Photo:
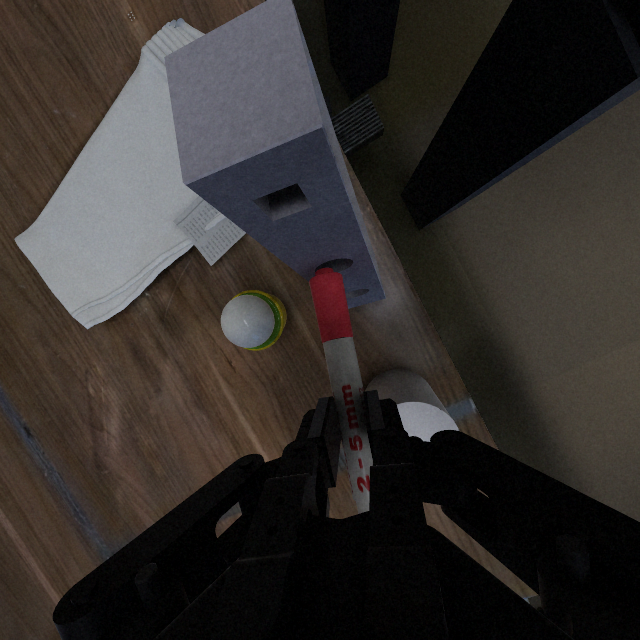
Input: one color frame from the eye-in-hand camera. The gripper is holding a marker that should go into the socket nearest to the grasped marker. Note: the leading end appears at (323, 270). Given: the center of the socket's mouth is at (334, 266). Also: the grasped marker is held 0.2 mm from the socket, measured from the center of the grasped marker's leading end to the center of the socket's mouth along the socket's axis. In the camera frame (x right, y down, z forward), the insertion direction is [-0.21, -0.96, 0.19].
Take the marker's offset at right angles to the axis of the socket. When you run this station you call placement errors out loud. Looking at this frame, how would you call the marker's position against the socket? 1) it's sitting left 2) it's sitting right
1
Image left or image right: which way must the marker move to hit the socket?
Image right
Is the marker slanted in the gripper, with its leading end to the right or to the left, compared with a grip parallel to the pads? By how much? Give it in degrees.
2° left
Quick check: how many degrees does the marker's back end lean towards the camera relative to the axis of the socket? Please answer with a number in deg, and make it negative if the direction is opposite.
1
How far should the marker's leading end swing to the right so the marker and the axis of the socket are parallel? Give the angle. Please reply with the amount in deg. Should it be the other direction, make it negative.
-2
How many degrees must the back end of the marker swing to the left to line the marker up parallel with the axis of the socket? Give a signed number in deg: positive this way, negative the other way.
-2
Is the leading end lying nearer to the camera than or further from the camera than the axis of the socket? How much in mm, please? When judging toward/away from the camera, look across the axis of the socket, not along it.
2 mm further
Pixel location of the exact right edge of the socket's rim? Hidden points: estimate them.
(353, 262)
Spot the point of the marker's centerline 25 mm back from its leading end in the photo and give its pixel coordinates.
(332, 315)
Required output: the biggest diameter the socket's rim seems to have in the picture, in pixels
39
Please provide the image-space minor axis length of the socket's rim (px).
13
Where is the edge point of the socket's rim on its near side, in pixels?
(332, 259)
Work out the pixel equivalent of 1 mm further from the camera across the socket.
0.6
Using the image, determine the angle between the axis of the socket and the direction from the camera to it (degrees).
70
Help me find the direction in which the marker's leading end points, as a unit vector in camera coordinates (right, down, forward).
[-0.18, -0.96, 0.20]
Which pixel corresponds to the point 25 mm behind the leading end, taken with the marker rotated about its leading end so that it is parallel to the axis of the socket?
(334, 315)
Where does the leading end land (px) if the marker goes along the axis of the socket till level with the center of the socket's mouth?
(323, 270)
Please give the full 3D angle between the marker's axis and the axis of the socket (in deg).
2
